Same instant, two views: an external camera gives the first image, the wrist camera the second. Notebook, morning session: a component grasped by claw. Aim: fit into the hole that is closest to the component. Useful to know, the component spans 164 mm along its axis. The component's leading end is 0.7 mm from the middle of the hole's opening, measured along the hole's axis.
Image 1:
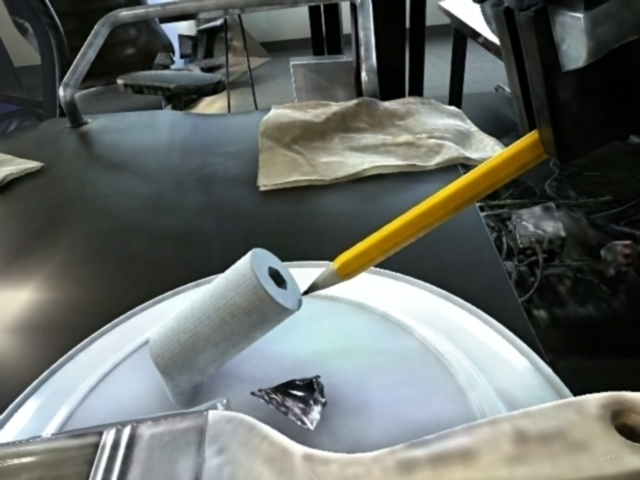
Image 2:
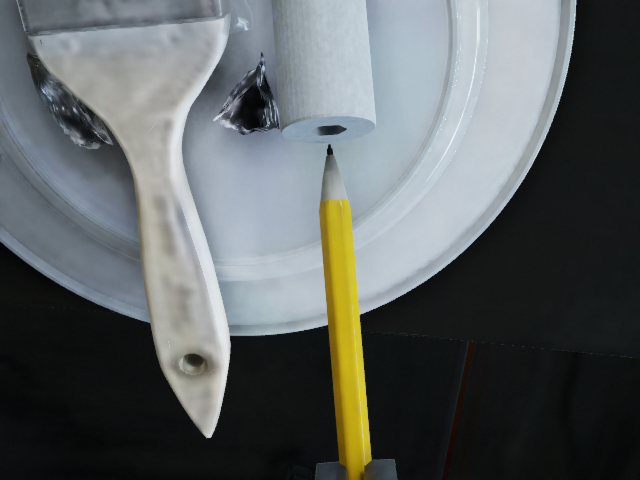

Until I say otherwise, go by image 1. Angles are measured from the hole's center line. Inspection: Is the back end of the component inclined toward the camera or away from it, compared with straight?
The back end is inclined 3° away from the camera.
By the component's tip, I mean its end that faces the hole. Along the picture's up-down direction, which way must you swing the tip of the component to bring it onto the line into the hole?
Downward
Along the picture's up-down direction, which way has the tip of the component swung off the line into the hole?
Upward
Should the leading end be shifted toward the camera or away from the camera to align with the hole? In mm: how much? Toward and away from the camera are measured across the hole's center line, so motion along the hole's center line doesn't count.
toward, 5.0 mm
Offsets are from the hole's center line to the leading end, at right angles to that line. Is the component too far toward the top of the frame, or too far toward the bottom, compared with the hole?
Too far toward the bottom
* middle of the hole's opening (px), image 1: (277,278)
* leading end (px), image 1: (301,295)
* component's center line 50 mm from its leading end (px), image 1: (452,200)
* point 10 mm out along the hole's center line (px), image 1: (304,257)
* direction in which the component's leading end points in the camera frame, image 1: [-0.81, 0.54, 0.23]
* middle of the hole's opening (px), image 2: (328,130)
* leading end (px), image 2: (329,144)
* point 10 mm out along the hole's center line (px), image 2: (331,174)
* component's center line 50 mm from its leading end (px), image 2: (346,355)
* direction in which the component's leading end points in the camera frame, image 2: [-0.08, -1.00, 0.04]
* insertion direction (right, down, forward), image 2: [-0.07, -0.99, 0.13]
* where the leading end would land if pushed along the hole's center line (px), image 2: (329,141)
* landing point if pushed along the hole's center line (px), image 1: (299,296)
